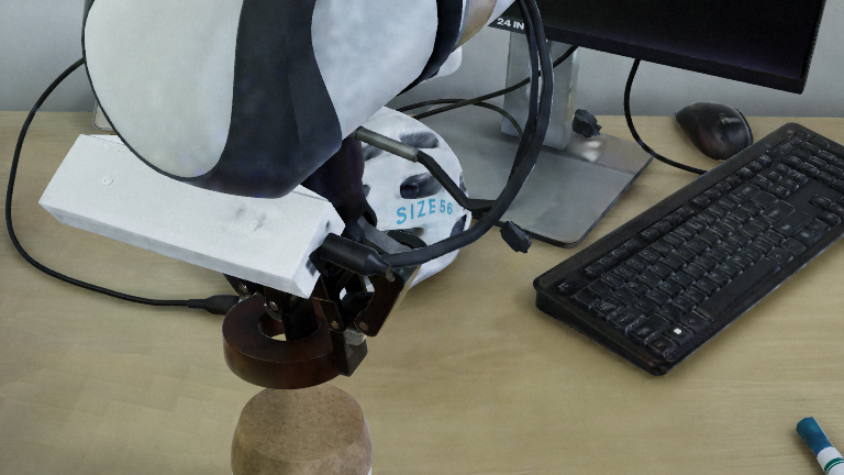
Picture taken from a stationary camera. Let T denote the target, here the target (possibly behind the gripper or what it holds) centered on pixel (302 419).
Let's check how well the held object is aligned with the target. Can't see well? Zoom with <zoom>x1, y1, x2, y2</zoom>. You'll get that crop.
<zoom>140, 235, 380, 475</zoom>
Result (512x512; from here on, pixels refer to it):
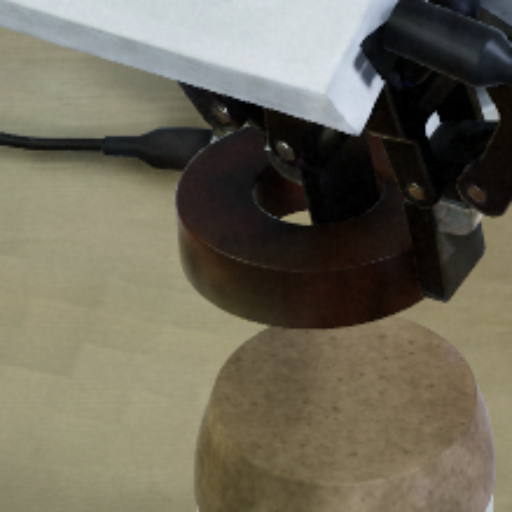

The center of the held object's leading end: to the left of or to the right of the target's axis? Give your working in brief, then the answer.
Lower end at (321, 246), target at (345, 393)
Gap along the axis ≈ 62.8 mm
Pushed straight on, it lands at (322, 423)
Its miss has a component of 23.2 px left
Scale that way ≈ 3.55 px/mm
Offset = 23.2 / 3.55 = 6.5 mm
So: left

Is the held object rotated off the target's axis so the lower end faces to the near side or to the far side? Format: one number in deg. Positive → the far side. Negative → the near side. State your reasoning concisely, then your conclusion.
If it were straight, the held object would be seen about 52° from end-on
It's seen about 55° from end-on
Its top leans 55 - 52 = 3° to the far side, so its lower end points to the near side
So: -3

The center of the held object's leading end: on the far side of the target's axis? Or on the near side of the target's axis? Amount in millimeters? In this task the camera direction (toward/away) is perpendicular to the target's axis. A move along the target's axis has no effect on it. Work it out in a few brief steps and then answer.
Lower end at (321, 246), target at (345, 393)
Gap along the axis ≈ 62.8 mm
Pushed straight on, it lands at (322, 423)
Its miss has a component of 29.1 px to the near side
Scale that way ≈ 2.39 px/mm
Offset = 29.1 / 2.39 = 12.2 mm
So: near side, 12.2 mm

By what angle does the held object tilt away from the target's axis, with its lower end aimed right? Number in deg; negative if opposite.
2

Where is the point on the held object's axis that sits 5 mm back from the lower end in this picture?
(320, 230)

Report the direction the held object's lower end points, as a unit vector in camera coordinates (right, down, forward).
[-0.02, 0.87, 0.49]

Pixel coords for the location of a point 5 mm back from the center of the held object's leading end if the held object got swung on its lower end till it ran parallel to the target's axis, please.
(321, 231)

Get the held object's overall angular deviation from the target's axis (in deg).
4°
